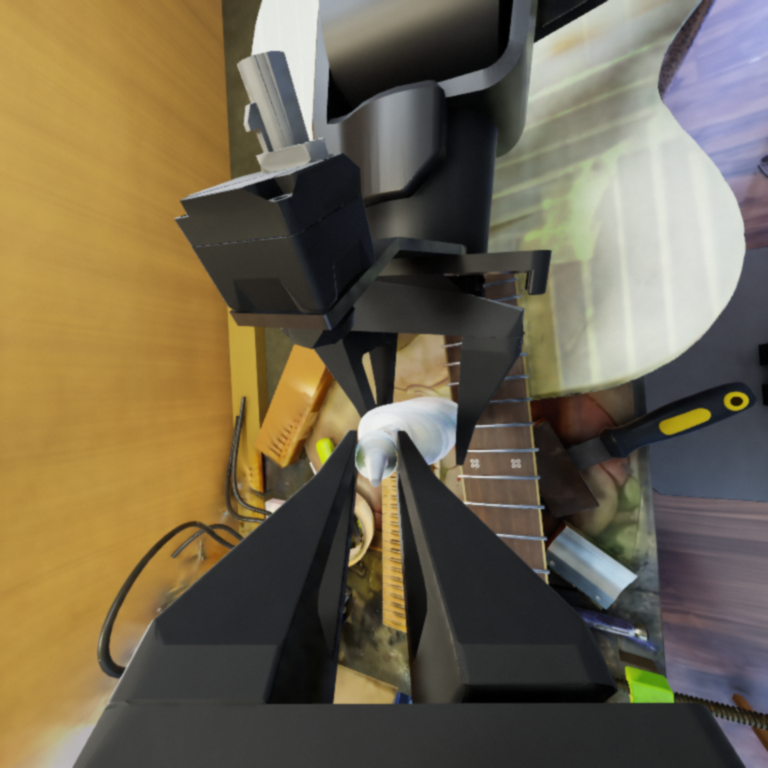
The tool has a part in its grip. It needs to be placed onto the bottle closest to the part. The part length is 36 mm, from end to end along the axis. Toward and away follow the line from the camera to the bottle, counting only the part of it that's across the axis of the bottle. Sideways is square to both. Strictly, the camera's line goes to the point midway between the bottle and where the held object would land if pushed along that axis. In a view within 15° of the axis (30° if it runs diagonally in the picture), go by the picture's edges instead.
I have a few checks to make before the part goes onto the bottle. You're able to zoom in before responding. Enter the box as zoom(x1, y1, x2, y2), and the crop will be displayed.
zoom(270, 380, 430, 540)
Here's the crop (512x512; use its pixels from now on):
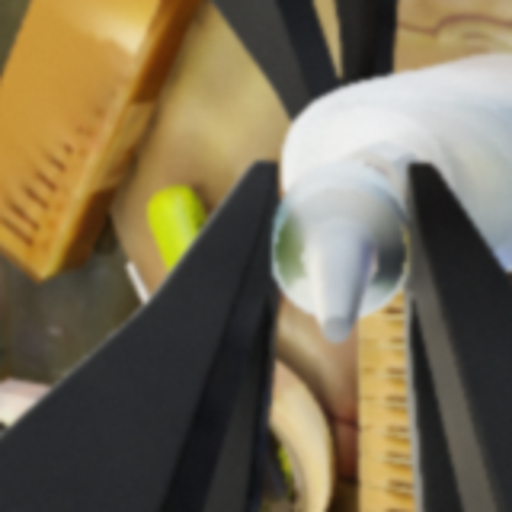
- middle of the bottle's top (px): (364, 196)
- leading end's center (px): (342, 226)
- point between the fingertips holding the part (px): (342, 199)
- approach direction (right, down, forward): [0.41, -0.01, 0.91]
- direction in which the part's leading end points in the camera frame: [-0.01, -0.02, 1.00]
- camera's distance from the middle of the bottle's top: 12.2 cm
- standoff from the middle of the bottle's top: 6.0 mm
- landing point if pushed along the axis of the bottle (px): (362, 216)
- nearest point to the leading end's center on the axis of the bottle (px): (344, 206)

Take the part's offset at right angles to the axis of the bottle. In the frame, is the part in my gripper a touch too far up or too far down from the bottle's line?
down

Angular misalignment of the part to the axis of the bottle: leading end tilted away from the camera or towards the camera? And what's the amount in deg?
away, 21.7°

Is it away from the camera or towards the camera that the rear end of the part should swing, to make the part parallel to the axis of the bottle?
away

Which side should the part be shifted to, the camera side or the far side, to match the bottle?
The camera side, 1.5 mm.

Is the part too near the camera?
No

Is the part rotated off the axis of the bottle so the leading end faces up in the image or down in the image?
up

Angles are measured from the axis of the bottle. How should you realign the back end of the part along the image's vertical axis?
Tilt it up
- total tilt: 24.5°
